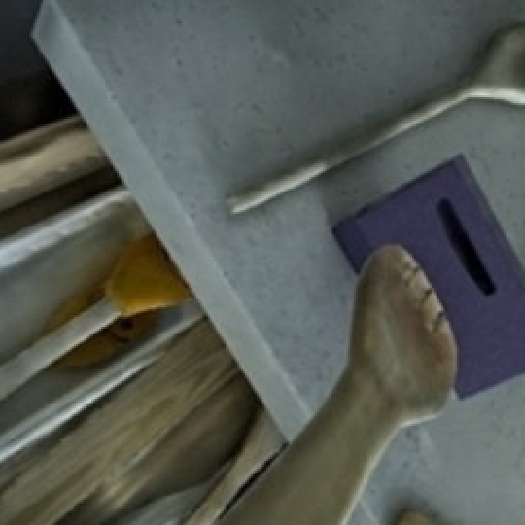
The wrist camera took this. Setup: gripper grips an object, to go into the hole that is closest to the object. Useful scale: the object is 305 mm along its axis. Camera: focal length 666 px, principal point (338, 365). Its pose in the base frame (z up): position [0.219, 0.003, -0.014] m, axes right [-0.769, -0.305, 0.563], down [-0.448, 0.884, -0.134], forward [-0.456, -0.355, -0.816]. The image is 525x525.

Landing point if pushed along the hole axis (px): (438, 269)
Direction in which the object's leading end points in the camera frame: [0.29, -0.36, 0.89]

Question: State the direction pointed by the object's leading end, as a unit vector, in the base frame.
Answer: [-0.47, -0.72, -0.52]

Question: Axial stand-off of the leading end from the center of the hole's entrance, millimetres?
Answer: Can't tell exactly from nearly end-on: probably 12 to 43 mm. A side view would help.

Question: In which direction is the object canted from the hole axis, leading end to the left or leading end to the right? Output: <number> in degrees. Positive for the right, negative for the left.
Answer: 1.4

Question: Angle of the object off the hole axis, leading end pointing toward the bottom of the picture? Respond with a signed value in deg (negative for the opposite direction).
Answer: 1.1

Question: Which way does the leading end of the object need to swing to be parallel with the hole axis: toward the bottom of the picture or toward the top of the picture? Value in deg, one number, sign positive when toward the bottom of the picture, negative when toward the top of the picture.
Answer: -1.1
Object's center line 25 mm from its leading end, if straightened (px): (419, 307)

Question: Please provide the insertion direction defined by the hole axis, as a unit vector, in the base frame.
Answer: [-0.44, -0.73, -0.53]

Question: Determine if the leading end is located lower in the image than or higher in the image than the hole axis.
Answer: Lower

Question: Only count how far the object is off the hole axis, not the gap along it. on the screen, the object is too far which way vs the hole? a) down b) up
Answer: a
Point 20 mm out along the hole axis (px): (459, 260)
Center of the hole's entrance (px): (464, 249)

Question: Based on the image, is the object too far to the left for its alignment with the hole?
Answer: Yes

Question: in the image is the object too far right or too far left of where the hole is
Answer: too far left

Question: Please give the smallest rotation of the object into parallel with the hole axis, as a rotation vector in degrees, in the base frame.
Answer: [0, -1, 1]
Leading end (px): (428, 288)
